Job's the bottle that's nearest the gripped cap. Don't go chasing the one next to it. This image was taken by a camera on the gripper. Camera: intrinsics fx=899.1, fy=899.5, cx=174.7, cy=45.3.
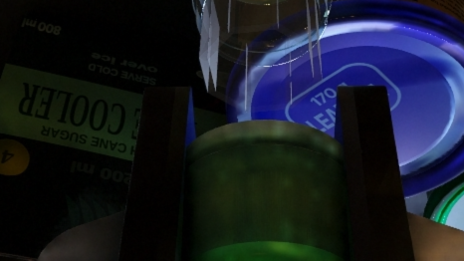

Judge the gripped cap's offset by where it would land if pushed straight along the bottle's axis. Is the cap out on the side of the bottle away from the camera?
Yes
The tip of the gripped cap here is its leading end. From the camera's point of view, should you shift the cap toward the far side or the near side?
The near side
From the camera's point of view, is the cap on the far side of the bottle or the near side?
The far side
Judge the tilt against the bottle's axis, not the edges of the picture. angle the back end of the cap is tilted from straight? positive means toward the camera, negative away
-9.7°
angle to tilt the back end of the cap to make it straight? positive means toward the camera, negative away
+9.7°
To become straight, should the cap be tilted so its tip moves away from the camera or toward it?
It should be tilted so its tip moves away from the camera.
